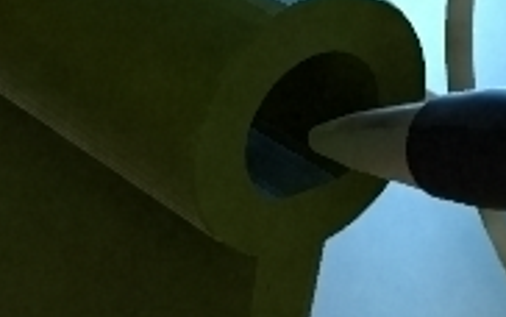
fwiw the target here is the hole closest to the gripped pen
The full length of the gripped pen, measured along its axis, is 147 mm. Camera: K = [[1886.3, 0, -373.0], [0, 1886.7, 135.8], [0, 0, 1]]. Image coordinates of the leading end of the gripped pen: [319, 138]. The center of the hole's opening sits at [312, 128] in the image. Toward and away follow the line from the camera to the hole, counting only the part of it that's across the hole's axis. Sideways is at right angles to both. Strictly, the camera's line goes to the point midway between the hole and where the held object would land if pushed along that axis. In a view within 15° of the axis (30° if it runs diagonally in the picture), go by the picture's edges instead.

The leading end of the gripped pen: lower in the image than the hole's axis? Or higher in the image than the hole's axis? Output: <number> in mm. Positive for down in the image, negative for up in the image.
+0.5
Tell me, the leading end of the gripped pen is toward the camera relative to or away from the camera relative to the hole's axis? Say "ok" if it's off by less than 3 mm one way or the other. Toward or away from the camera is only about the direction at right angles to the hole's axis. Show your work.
Leading end at [319, 138], hole at [312, 128]
Gap along the axis ≈ 1.7 mm
Pushed straight in, it lands at [307, 131]
Its miss has a component of 3.5 px toward the camera
Scale that way ≈ 7.21 px/mm
Offset = 3.5 / 7.21 = 0.5 mm
So: ok
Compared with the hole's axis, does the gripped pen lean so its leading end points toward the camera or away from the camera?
away
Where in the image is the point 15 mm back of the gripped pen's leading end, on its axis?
[437, 146]
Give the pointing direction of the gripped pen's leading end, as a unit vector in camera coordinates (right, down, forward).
[-0.34, -0.05, 0.94]
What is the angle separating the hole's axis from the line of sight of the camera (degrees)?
49°
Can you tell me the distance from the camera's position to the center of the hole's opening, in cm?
19.1 cm
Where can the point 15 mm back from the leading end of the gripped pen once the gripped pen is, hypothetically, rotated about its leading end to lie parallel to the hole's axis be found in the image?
[437, 205]
